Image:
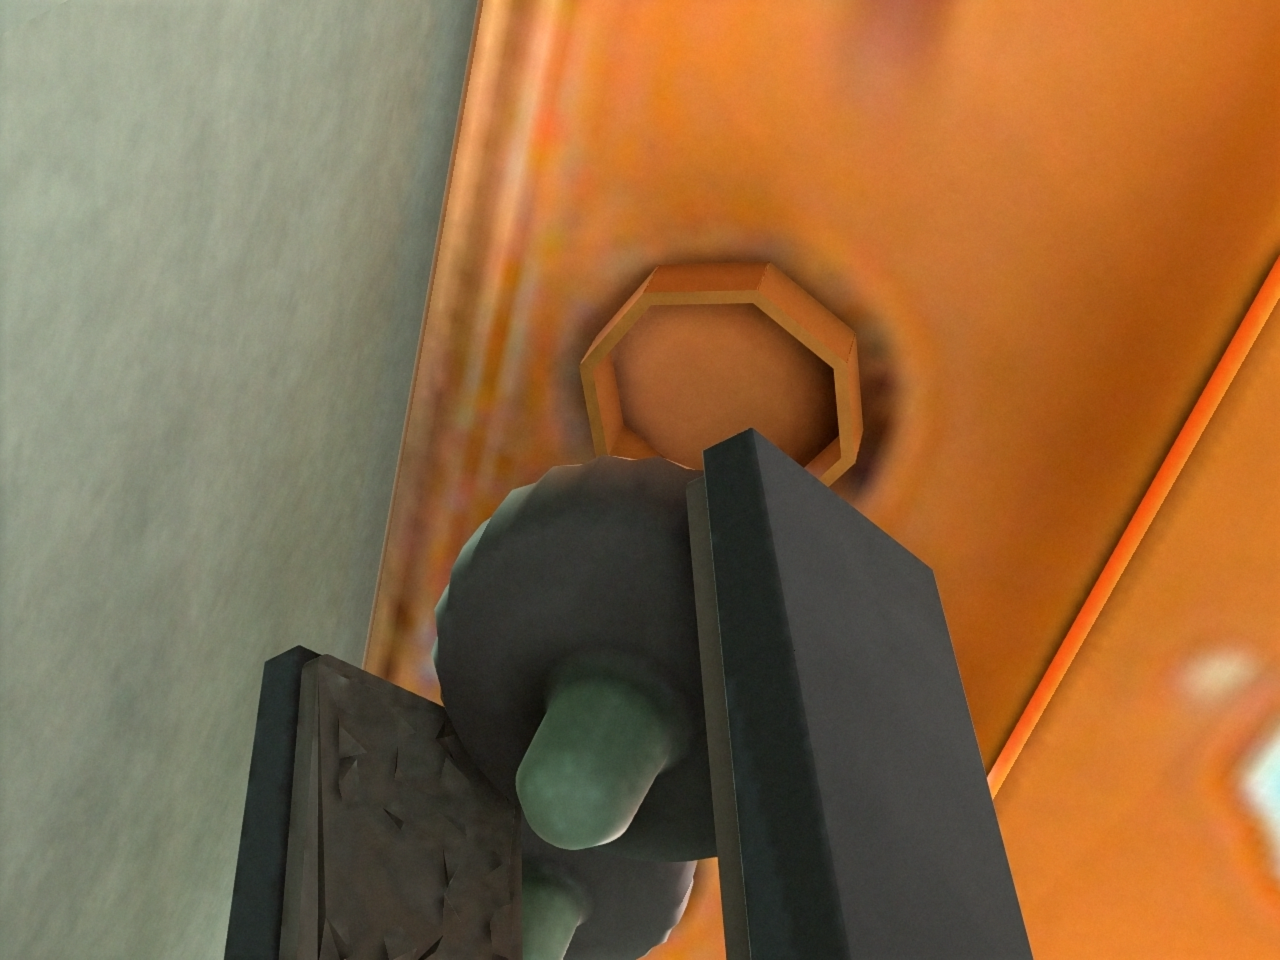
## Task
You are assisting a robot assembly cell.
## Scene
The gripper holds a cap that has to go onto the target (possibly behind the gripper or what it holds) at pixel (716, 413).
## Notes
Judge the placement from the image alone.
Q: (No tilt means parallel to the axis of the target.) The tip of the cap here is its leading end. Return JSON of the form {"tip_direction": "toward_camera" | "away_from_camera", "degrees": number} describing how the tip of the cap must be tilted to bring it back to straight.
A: {"tip_direction": "toward_camera", "degrees": 4}
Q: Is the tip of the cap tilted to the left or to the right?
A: The tip is tilted to the right.
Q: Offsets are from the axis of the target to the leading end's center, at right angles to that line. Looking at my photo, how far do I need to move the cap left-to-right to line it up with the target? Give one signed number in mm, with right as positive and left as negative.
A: -2.6 mm
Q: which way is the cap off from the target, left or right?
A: right
